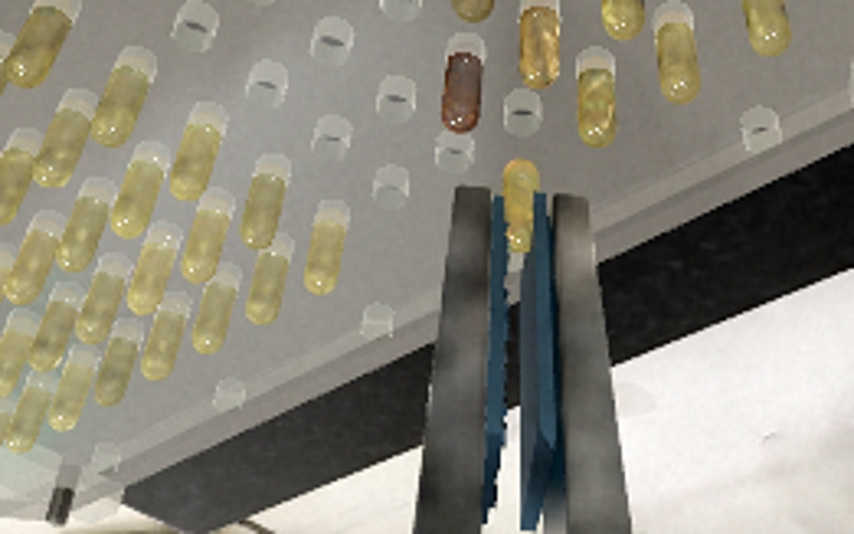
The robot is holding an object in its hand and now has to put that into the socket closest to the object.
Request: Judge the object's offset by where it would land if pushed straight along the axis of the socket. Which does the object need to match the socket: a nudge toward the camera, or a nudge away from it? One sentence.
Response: It needs a nudge toward the camera.
